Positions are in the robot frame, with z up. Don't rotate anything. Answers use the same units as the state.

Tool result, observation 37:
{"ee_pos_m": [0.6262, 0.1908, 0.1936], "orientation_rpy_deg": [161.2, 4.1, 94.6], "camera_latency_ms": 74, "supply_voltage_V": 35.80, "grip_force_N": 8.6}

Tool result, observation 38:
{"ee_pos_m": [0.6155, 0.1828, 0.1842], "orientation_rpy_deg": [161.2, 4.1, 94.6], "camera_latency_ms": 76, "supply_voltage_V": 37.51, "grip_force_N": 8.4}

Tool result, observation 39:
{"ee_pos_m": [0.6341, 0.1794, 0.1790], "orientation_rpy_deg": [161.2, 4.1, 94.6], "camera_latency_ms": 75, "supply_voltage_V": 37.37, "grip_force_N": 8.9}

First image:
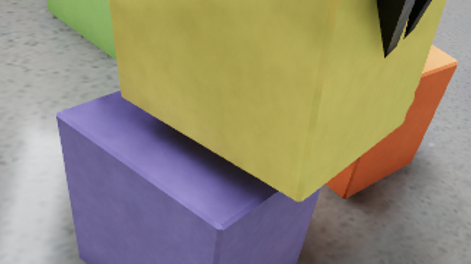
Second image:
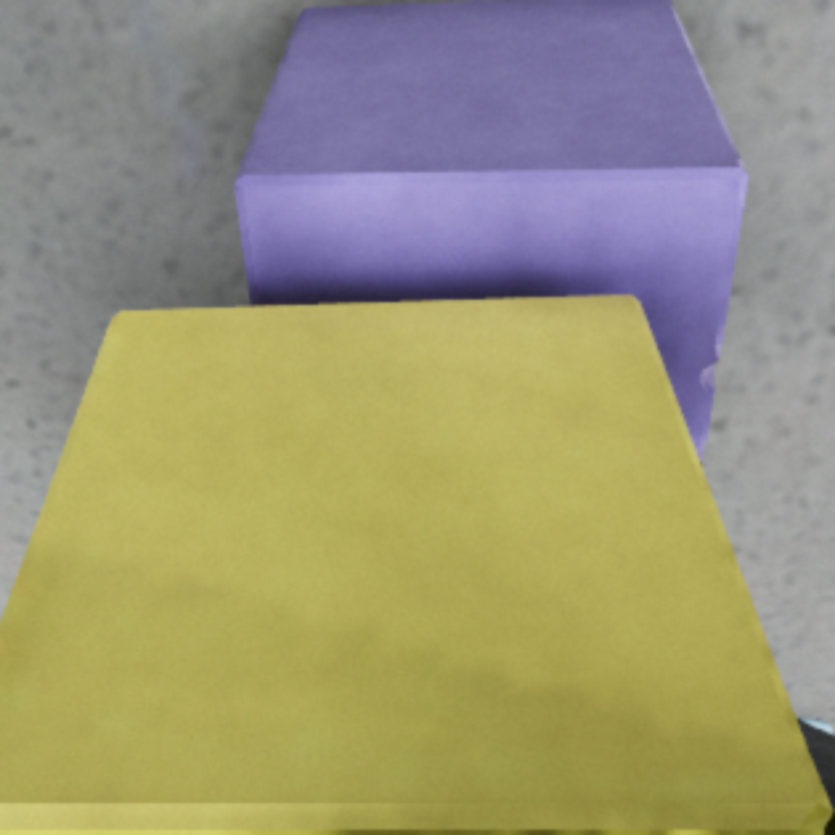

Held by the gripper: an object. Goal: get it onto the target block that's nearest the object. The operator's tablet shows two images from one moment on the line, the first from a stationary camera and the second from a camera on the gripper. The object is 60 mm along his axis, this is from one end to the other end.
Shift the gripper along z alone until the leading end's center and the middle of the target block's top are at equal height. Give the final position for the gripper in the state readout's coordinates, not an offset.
[0.6341, 0.1794, 0.1702]
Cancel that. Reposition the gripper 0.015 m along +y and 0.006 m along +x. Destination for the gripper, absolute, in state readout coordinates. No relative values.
[0.6401, 0.1944, 0.1790]
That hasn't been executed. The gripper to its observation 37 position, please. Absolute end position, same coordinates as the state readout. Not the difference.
[0.6262, 0.1908, 0.1936]
